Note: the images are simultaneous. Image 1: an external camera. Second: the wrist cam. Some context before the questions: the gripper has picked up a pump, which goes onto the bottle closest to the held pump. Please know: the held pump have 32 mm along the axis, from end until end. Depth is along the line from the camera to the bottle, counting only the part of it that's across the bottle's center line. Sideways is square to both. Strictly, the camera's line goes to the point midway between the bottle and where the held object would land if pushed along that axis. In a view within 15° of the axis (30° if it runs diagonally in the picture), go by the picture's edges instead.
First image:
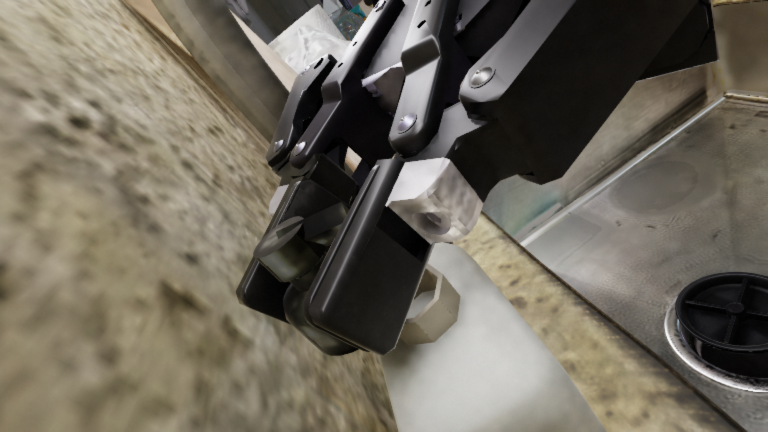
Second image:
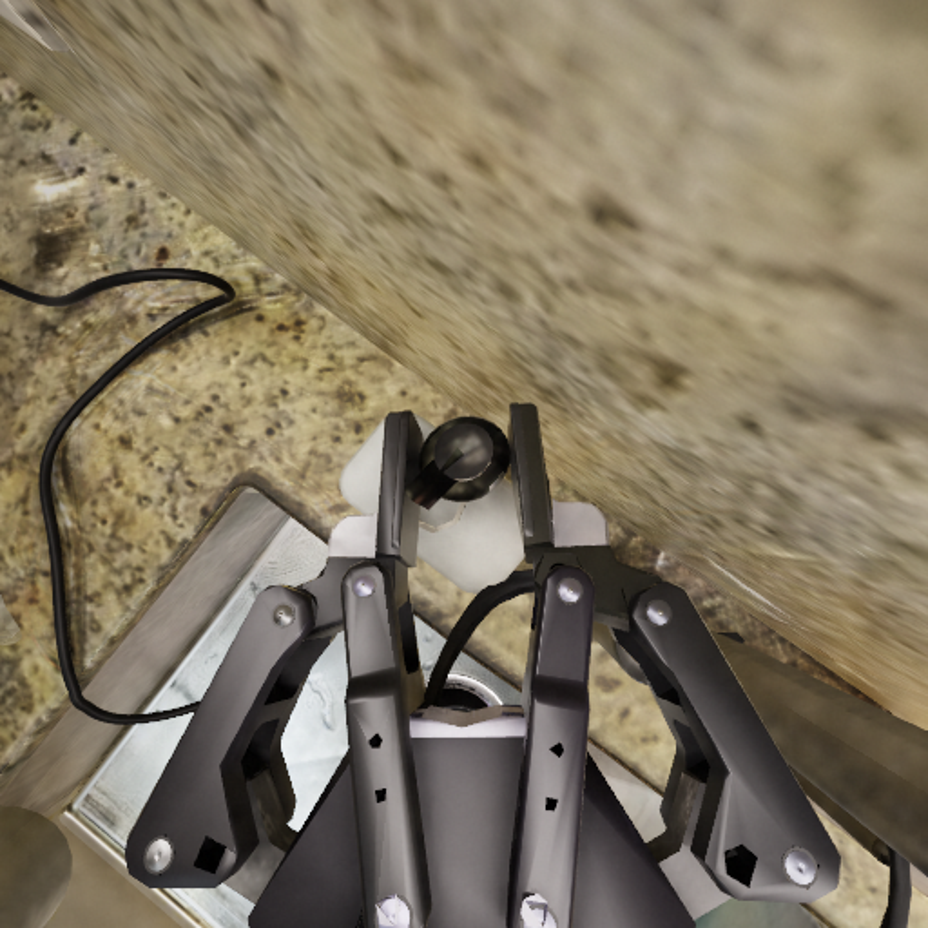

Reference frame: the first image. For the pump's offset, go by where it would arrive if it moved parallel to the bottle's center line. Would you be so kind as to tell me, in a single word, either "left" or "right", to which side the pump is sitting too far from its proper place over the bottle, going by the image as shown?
left
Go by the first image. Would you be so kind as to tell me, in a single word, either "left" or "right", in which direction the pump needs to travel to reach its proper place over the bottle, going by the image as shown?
right
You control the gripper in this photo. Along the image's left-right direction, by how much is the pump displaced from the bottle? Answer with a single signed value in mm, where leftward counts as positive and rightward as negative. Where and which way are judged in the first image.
+14 mm
